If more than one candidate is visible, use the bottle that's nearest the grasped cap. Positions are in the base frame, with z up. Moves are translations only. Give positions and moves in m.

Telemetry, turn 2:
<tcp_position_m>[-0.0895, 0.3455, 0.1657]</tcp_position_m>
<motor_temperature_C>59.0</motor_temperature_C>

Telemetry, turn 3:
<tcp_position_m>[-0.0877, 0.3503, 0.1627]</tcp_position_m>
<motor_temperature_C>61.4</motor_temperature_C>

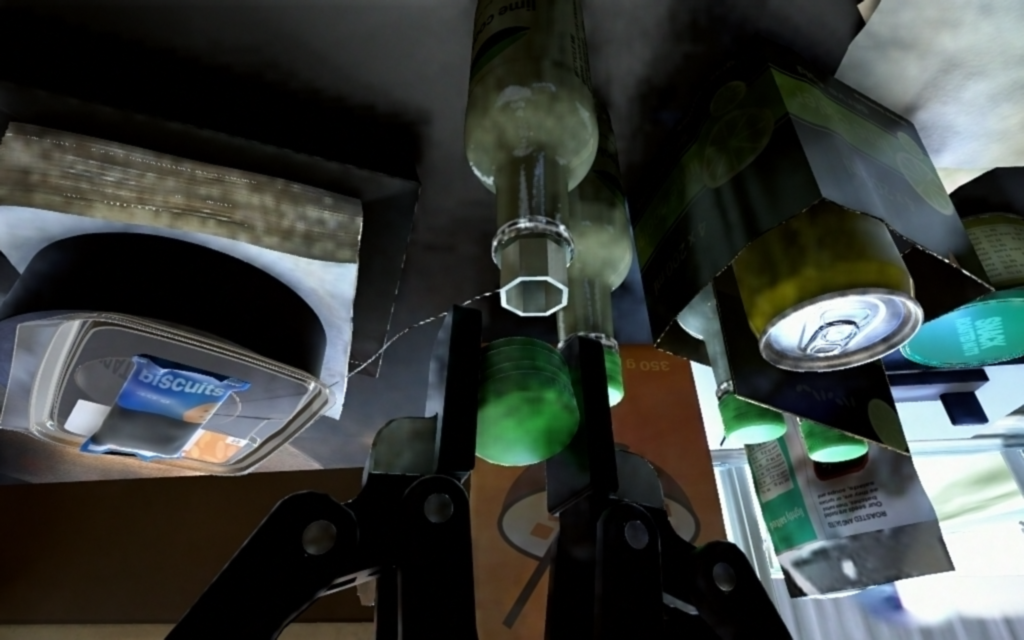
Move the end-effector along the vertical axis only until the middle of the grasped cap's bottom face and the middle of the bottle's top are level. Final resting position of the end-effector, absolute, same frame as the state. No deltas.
[-0.0877, 0.3503, 0.1310]
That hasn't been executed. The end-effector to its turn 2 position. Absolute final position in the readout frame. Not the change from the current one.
[-0.0895, 0.3455, 0.1657]
